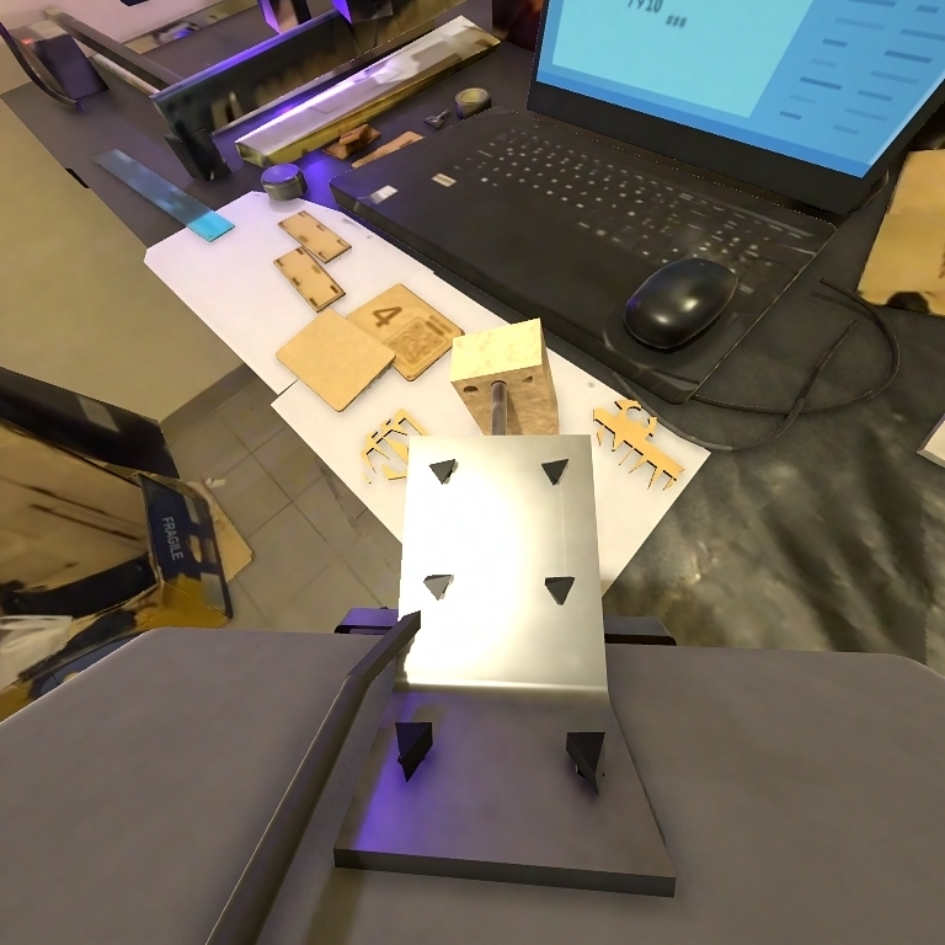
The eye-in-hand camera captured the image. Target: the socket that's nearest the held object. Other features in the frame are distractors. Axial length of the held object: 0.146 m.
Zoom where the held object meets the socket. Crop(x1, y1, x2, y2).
crop(430, 330, 560, 460)
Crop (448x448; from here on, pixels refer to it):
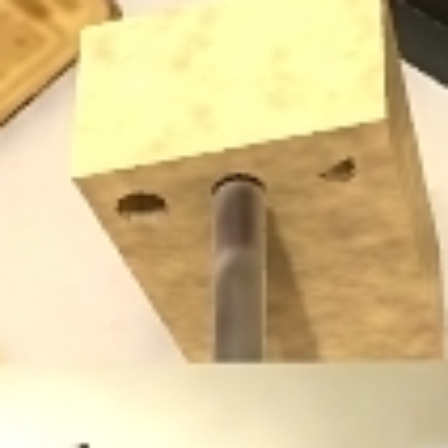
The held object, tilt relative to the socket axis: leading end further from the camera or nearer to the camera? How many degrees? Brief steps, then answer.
Leading end at (238, 197)
30 mm back along its center line: (239, 345)
If it were straight, that would be at (236, 359)
The difference has a component of 12.7 px nearer to the camera
At about 3.3 px/mm, that's 12.7 / 3.3 = 3.8 mm
Its rear end leans asin(3.8 / 30) = 7° that way, so its leading end points further from the camera
So: Further, 7 degrees
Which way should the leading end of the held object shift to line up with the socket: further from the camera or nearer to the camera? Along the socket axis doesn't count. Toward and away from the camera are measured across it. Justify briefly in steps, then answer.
Leading end at (238, 197), socket at (239, 191)
Gap along the axis ≈ 2.7 mm
Pushed straight in, it lands at (239, 184)
Its miss has a component of 7.3 px nearer to the camera
Scale that way ≈ 3.81 px/mm
Offset = 7.3 / 3.81 = 1.9 mm
So: Further
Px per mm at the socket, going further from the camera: 3.8
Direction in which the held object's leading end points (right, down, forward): [0.04, -0.86, 0.51]
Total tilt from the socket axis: 7 degrees
